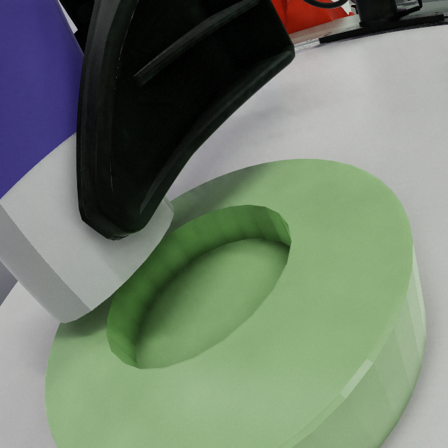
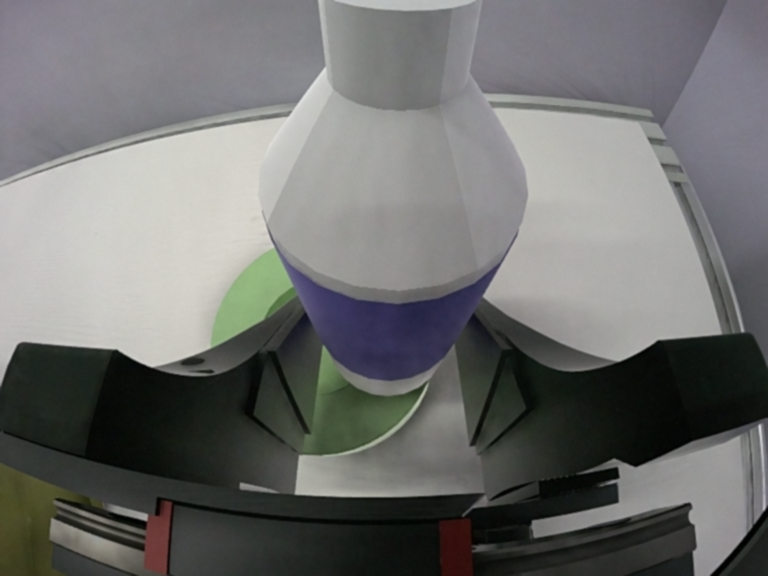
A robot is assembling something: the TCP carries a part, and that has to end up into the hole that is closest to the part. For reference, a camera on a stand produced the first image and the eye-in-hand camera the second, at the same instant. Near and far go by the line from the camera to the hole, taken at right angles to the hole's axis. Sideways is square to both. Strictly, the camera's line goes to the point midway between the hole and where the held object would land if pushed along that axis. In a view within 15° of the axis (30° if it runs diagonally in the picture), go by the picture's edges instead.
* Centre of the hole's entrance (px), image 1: [189, 273]
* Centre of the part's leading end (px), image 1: [109, 257]
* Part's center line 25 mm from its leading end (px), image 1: [59, 192]
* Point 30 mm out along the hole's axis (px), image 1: [123, 172]
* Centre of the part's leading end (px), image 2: [387, 337]
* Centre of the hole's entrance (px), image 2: [316, 334]
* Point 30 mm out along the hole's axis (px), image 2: [298, 310]
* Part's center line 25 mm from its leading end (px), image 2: [388, 317]
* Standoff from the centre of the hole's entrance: 6 mm
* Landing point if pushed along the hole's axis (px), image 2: [388, 341]
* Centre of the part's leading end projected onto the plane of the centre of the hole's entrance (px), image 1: [120, 271]

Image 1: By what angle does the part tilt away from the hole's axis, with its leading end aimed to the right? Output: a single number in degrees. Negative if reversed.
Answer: +2.3

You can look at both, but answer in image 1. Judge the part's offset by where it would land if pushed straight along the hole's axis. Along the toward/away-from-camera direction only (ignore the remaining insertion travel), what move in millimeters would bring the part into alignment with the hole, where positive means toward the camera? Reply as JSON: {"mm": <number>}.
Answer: {"mm": 29}

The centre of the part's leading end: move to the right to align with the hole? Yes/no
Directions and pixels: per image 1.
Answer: Yes

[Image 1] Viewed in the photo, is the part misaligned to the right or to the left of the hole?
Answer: Left

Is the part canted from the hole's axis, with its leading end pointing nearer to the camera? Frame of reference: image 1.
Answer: Yes

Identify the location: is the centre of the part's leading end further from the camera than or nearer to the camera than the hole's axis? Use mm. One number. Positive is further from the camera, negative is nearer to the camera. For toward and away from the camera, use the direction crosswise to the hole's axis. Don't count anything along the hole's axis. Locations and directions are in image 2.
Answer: -18

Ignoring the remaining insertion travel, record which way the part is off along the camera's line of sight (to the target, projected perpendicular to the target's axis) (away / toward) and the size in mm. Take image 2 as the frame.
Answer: Toward, 18 mm
